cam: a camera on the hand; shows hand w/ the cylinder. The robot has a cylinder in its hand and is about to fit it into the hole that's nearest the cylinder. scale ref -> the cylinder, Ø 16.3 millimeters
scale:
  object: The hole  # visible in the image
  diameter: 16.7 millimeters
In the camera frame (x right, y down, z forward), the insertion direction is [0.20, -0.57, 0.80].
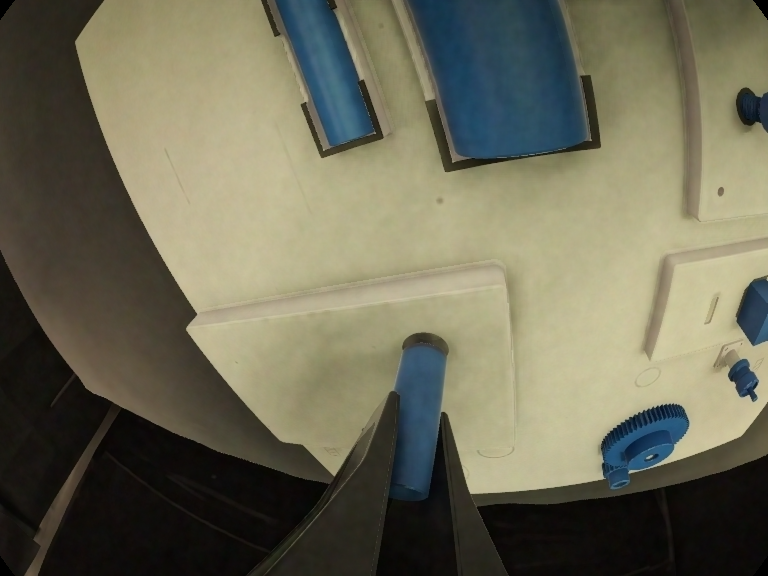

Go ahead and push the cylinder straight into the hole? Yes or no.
No. Tilt the cylinder's rear end 4° toward the viewer, pivoting on its leading end. Then slide it straight in.

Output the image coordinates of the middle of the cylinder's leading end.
[424, 357]

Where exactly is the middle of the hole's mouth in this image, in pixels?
[425, 349]

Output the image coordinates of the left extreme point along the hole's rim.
[402, 346]

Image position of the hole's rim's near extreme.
[427, 332]

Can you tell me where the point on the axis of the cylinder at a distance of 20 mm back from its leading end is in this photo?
[415, 405]

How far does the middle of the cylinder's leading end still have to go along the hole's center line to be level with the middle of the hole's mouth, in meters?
0.004 m

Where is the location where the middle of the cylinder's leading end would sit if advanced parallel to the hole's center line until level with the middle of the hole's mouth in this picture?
[425, 349]

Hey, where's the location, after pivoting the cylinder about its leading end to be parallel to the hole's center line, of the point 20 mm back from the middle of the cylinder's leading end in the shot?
[417, 403]
